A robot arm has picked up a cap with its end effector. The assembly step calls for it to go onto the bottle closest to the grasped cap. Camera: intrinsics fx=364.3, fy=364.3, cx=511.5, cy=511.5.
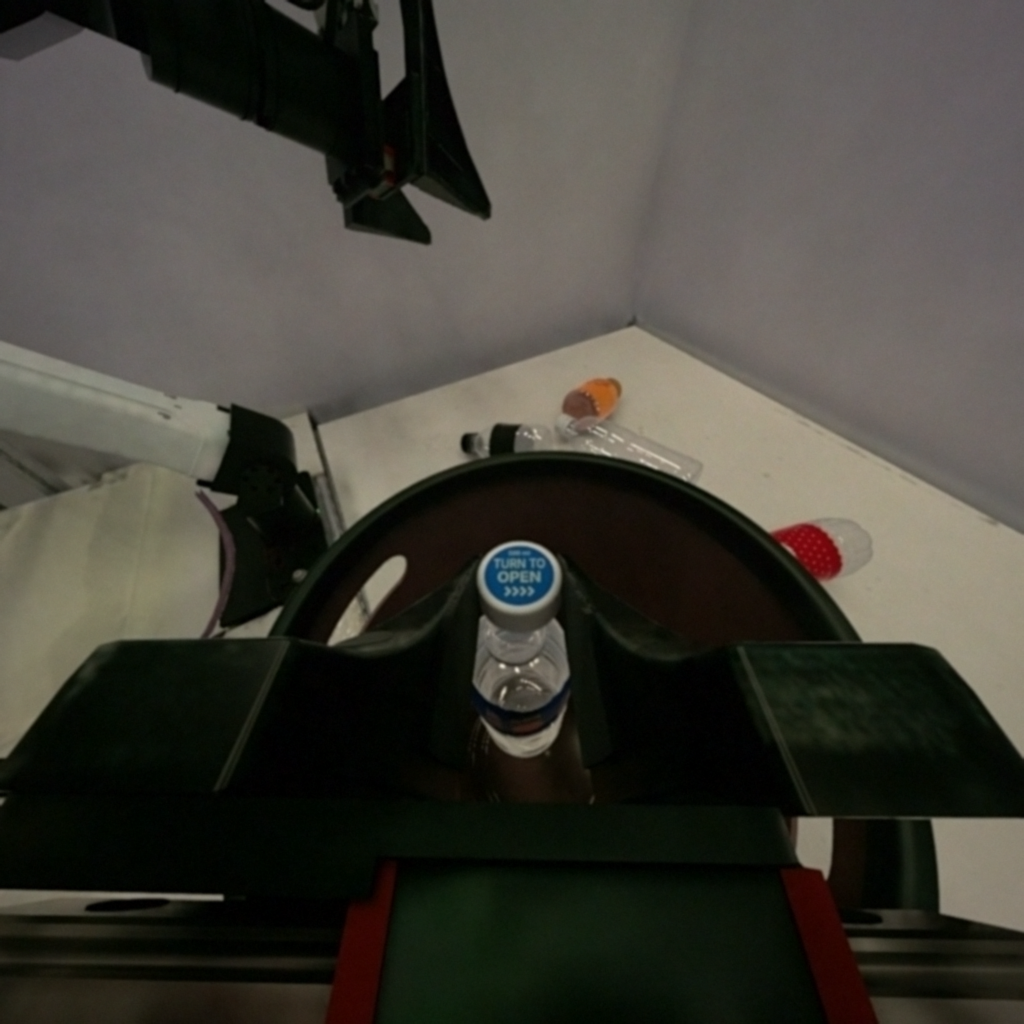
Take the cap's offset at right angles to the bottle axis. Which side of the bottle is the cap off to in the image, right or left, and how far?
Right, 4 mm
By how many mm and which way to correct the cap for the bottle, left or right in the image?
4 mm left
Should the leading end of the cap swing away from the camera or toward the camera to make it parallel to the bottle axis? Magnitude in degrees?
Away, 2 degrees
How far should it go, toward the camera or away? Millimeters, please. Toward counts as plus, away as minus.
-4 mm
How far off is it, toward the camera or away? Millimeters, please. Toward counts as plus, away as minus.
+4 mm
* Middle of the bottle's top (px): (513, 618)
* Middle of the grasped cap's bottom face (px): (520, 595)
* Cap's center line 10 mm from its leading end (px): (519, 581)
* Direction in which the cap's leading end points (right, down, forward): [0.04, 0.67, 0.74]
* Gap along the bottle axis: 0.030 m
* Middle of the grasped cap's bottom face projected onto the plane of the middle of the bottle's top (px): (522, 626)
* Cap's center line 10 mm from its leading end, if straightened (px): (519, 581)
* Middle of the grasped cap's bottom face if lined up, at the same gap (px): (509, 586)
